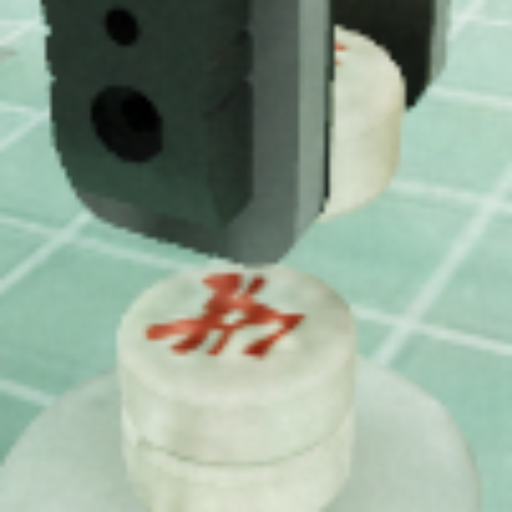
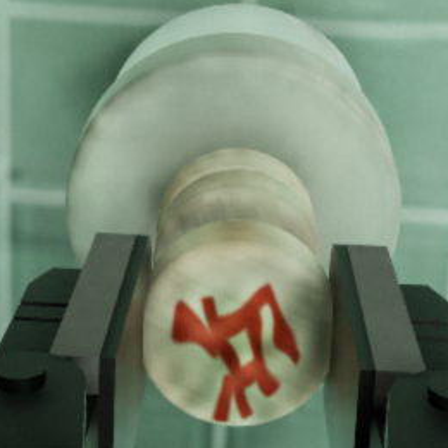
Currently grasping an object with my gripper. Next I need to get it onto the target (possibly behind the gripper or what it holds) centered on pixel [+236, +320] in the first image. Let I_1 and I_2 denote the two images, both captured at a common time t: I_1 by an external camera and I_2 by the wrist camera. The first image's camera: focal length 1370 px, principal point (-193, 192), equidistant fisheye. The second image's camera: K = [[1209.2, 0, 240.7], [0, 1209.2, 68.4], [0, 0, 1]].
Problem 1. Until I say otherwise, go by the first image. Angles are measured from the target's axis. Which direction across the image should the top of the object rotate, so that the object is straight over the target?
Left

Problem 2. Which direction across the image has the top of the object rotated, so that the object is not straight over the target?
Right

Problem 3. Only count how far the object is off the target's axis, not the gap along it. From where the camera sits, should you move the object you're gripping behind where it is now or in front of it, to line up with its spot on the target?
Behind

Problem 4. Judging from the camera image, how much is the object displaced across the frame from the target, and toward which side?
4 mm toward the right

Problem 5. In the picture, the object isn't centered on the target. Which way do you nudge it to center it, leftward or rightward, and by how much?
Leftward, 4 mm
